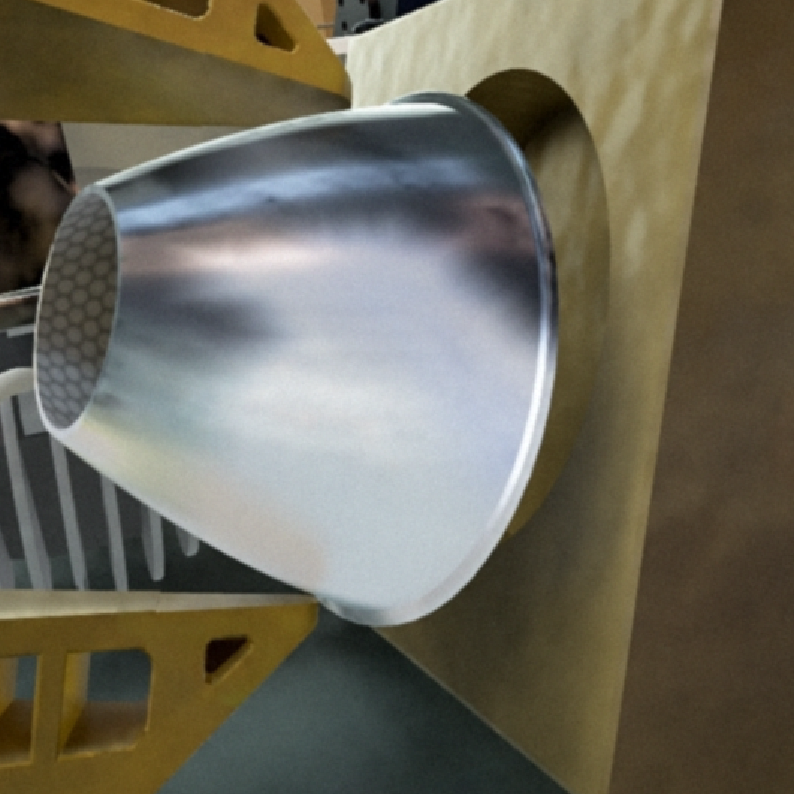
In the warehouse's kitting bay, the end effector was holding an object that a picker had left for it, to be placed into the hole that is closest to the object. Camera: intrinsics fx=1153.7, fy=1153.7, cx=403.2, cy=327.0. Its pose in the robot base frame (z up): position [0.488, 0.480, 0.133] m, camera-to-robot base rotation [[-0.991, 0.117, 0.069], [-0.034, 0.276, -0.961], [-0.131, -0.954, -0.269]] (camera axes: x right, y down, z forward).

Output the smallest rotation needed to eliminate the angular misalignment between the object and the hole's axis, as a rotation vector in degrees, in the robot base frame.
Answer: [2, 4, -9]
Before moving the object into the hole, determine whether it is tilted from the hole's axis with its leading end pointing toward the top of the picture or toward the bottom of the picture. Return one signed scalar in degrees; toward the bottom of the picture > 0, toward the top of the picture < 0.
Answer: +1.2
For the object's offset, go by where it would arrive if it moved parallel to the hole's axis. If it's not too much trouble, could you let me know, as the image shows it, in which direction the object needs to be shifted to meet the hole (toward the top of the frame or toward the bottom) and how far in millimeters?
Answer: Toward the top of the frame, 8 mm
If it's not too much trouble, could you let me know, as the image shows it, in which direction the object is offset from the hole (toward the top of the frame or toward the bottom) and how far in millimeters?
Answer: Toward the bottom of the frame, 8 mm
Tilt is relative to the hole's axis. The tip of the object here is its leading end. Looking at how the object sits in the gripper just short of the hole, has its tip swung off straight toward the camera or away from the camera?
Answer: Its tip has swung 9.4° away from the camera.
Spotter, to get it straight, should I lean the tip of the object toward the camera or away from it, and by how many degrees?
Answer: Toward the camera, 9.4°
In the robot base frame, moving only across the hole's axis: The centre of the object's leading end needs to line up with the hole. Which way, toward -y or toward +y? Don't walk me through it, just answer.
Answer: -y
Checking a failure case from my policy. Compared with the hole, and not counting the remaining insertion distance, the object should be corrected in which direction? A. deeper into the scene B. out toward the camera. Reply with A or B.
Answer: A
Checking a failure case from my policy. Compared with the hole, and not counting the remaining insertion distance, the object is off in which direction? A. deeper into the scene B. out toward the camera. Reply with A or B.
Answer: B
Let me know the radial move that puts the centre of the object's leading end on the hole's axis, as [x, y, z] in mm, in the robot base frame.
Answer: [2.7, -11.4, 6.2]
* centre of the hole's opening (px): (470, 310)
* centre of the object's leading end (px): (382, 353)
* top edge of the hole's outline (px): (501, 70)
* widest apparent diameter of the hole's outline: 489 px
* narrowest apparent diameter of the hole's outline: 227 px
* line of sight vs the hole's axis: 62.9 degrees
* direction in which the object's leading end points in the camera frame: [0.83, 0.13, 0.55]
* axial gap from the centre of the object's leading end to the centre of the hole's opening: 18 mm
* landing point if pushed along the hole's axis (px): (494, 367)
